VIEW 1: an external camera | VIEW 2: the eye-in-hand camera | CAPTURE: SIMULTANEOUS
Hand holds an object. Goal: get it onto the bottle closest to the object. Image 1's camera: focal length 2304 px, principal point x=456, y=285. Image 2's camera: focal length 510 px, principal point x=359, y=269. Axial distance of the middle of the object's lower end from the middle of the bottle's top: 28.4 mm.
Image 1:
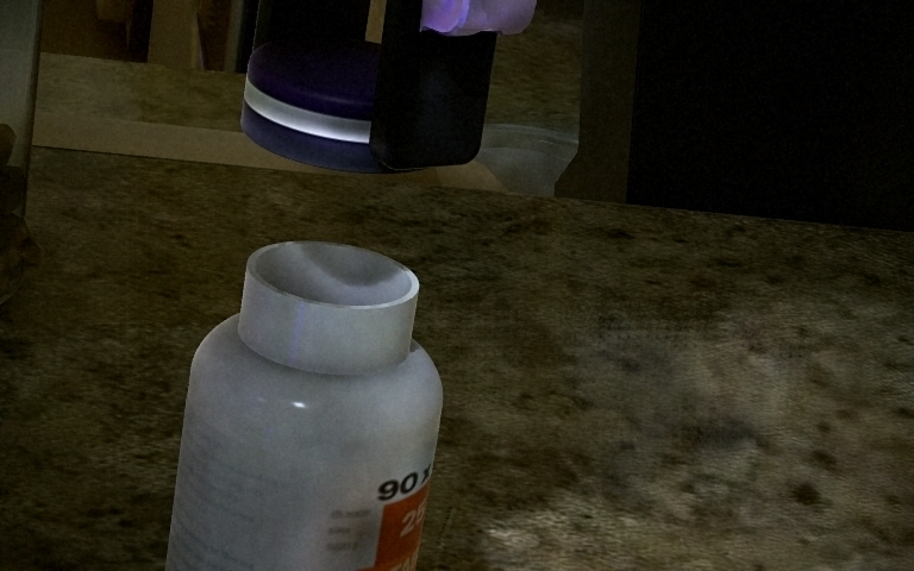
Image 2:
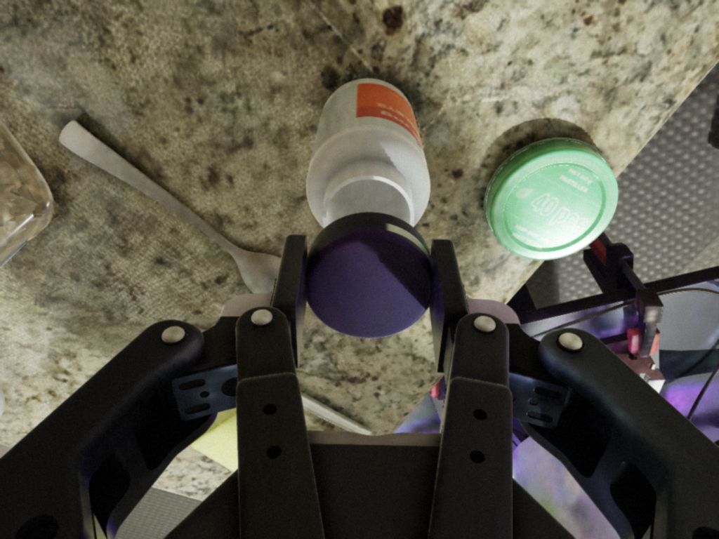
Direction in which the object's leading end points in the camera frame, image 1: [-0.15, 0.92, 0.37]
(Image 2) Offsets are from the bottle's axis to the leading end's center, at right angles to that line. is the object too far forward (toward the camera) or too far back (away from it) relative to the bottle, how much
too far back, 2 mm
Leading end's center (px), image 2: x=369, y=265
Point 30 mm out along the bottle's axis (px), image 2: x=368, y=263
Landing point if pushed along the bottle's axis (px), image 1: x=325, y=275
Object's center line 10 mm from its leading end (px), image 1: x=351, y=88
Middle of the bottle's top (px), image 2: x=368, y=218
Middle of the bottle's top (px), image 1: x=333, y=273
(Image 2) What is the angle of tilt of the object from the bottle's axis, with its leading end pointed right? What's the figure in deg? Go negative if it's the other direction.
0.0
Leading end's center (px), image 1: x=345, y=138
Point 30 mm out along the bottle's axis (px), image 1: x=354, y=129
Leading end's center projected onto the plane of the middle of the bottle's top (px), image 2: x=368, y=222
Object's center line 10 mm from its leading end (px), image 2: x=369, y=283
